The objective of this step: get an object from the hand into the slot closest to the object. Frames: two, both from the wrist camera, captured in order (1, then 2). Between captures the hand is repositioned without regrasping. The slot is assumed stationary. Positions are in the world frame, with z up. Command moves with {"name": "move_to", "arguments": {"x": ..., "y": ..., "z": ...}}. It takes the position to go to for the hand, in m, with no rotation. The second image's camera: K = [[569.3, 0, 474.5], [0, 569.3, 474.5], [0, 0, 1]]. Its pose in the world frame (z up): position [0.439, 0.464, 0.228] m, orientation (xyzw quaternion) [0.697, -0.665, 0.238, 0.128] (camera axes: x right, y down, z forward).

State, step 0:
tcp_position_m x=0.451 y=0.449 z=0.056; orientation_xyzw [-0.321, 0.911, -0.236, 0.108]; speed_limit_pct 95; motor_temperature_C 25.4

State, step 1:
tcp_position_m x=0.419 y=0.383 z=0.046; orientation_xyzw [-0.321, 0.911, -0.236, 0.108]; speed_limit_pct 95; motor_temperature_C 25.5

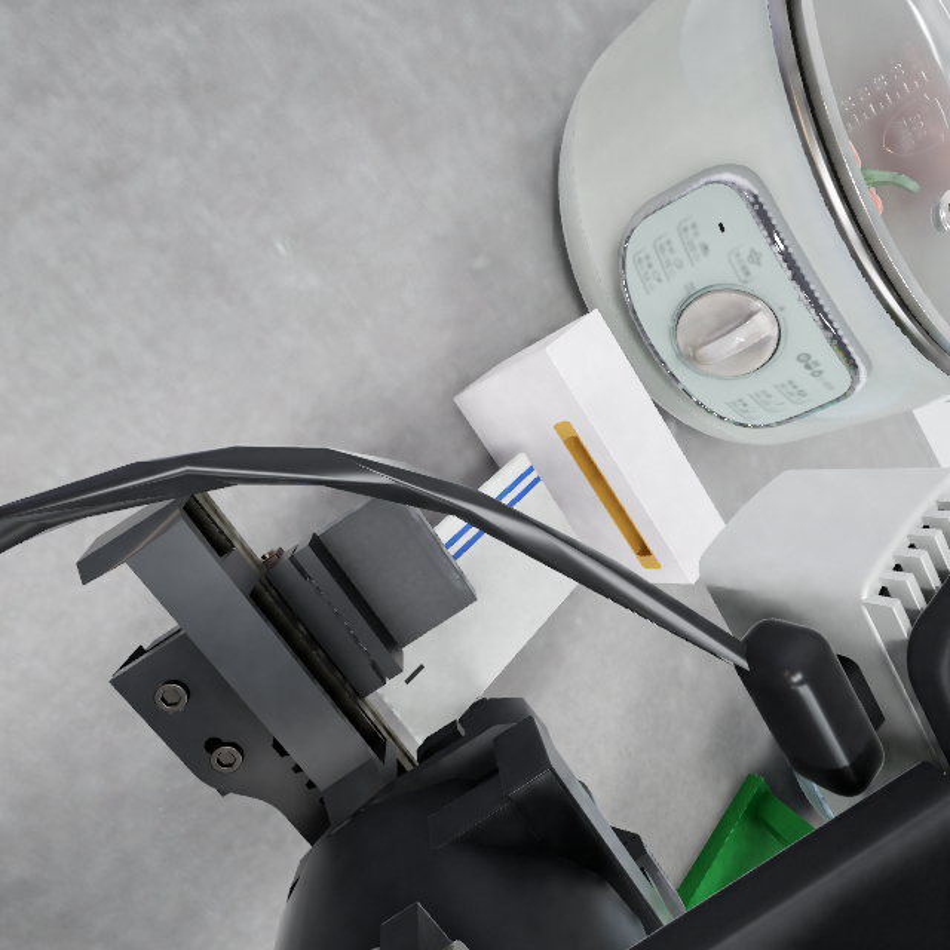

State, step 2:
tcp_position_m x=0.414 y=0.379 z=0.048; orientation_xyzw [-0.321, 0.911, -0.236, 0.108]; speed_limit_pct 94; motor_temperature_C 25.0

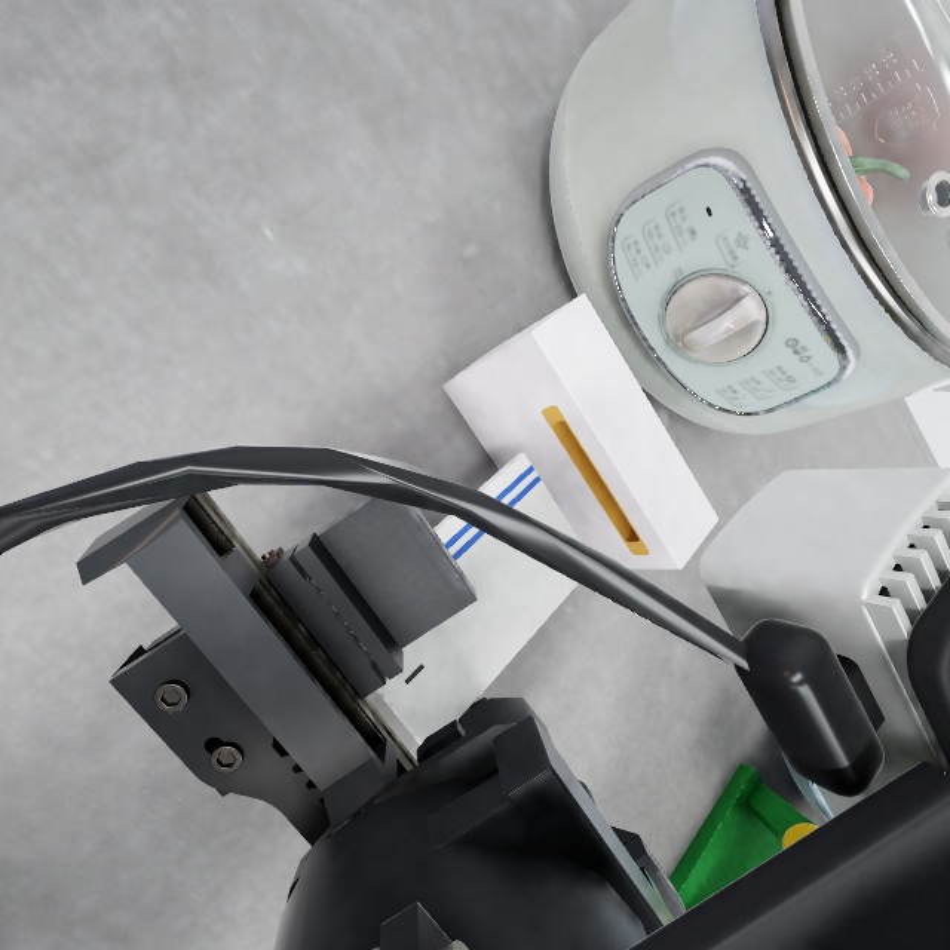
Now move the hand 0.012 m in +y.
{"name": "move_to", "arguments": {"x": 0.414, "y": 0.391, "z": 0.048}}
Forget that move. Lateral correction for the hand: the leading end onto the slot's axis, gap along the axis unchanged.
{"name": "move_to", "arguments": {"x": 0.413, "y": 0.378, "z": 0.055}}
